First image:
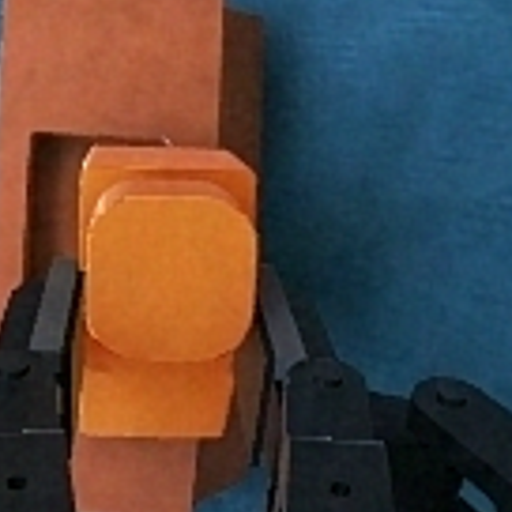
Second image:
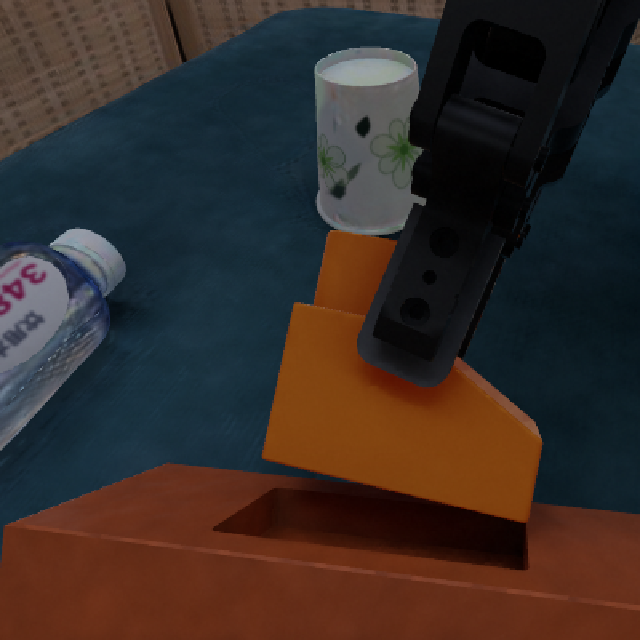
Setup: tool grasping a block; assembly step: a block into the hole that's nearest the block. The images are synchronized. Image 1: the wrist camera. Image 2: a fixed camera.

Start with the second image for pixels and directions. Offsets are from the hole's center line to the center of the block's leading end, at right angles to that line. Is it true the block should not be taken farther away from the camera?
Yes
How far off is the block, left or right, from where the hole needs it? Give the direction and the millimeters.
4.1 mm right
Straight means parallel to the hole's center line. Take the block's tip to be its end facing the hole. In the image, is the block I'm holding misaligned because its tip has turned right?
No
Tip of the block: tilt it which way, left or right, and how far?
7.6° to the right
